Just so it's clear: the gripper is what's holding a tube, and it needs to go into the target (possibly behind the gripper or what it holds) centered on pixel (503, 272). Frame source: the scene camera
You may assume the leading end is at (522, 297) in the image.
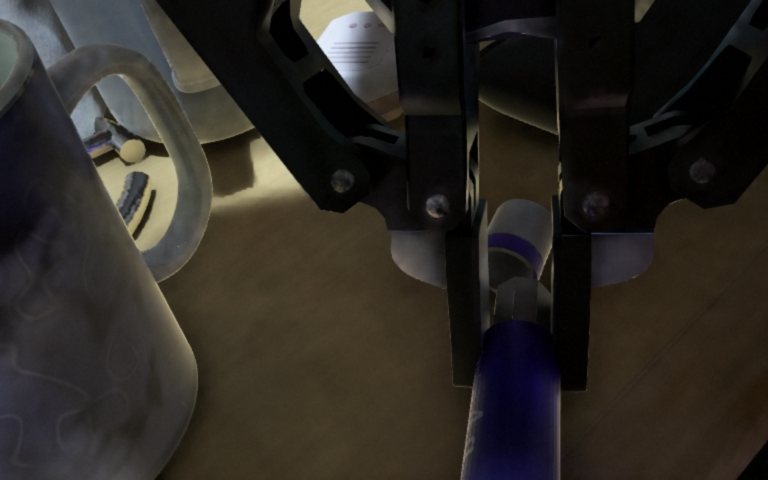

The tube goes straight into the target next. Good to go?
Not yet. Swing the tube's tail end 11° left and 12° farther from the camera, pivoting on its leading end. Shift the tube 7 mm left and 6 mm farther from the camera. Then guide it straight in.
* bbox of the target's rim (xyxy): [476, 251, 532, 293]
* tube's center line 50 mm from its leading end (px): (509, 470)
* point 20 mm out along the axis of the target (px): (477, 329)
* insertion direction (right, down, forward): [0.42, -0.66, 0.62]
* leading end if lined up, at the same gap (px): (491, 300)
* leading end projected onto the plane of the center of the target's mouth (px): (534, 269)
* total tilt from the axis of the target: 16°
